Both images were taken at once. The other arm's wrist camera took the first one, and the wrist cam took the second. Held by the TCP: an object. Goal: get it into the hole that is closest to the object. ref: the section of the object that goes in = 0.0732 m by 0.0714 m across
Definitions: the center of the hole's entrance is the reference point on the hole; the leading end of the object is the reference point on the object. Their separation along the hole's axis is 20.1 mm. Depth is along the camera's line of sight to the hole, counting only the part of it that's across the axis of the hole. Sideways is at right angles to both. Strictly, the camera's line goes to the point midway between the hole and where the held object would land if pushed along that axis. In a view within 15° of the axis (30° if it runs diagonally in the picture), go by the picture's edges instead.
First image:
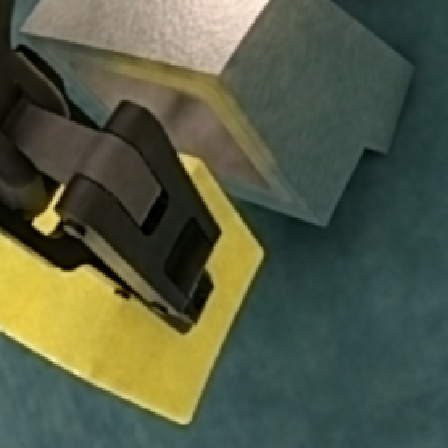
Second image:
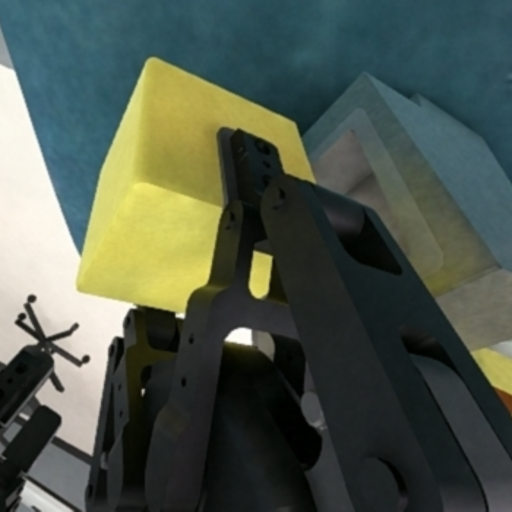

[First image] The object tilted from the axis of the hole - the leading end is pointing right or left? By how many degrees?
right, 4°
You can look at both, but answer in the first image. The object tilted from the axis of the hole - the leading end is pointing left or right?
right
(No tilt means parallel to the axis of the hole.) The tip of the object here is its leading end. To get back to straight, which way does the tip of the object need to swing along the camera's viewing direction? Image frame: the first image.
Toward the camera
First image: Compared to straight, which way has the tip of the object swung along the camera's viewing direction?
Away from the camera
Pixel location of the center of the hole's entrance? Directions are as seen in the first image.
(170, 127)
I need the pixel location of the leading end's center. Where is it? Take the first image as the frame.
(166, 184)
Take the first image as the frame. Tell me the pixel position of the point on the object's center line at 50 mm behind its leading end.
(100, 308)
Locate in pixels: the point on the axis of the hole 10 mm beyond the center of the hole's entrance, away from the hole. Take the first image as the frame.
(157, 150)
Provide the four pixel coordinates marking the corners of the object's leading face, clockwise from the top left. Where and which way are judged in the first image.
(61, 110), (202, 157), (270, 253), (142, 203)
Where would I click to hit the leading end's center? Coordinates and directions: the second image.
(261, 222)
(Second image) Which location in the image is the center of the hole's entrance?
(310, 230)
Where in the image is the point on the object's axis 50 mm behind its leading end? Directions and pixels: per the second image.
(164, 188)
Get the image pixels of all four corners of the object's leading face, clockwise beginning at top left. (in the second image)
(296, 122), (344, 245), (225, 323), (215, 210)
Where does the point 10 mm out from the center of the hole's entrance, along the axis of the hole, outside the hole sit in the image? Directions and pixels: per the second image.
(293, 222)
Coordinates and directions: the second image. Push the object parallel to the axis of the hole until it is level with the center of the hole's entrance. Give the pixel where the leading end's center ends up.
(295, 237)
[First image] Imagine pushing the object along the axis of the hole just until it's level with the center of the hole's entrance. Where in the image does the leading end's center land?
(192, 136)
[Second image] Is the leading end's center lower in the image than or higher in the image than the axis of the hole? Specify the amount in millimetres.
lower, 6 mm
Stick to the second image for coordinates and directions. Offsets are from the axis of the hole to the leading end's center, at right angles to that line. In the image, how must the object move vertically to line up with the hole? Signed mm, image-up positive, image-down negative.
+6 mm
